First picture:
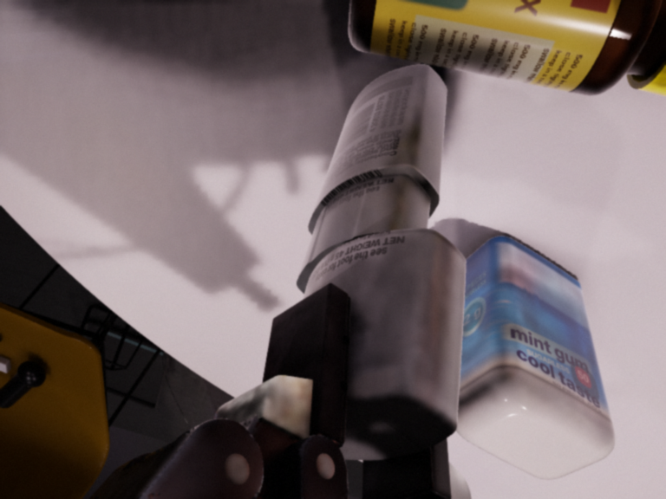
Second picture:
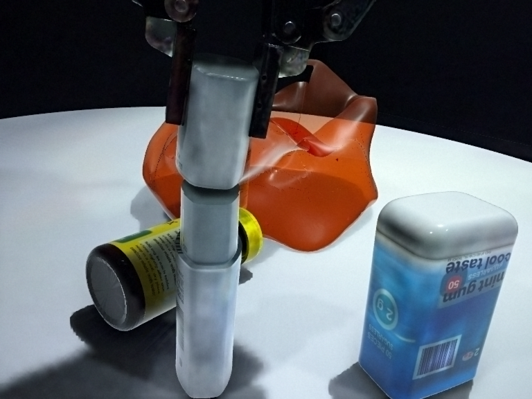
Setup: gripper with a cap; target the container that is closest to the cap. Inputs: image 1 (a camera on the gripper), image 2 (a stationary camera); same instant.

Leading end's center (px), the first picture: (382, 273)
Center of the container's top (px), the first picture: (357, 275)
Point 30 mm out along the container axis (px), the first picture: (338, 358)
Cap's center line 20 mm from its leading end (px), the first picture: (372, 335)
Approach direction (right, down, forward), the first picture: [0.19, -0.68, 0.71]
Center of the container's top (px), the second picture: (210, 185)
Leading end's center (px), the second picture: (209, 165)
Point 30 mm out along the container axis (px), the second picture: (213, 117)
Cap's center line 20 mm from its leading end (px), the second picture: (215, 123)
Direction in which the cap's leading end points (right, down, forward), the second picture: [-0.18, 0.88, 0.44]
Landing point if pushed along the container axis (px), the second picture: (209, 177)
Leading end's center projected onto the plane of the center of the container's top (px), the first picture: (384, 260)

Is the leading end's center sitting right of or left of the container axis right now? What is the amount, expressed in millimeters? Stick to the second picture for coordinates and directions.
0.9 mm left

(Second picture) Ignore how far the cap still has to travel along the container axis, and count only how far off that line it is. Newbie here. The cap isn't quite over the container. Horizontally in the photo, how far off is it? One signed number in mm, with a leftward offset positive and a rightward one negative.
+0.9 mm

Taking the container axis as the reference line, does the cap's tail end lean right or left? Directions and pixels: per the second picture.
Right

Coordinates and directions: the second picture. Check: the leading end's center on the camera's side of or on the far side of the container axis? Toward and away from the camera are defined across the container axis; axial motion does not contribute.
Far side

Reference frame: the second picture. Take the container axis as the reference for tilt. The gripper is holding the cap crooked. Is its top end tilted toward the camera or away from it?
toward

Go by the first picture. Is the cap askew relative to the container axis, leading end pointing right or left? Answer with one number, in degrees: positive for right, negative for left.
-1
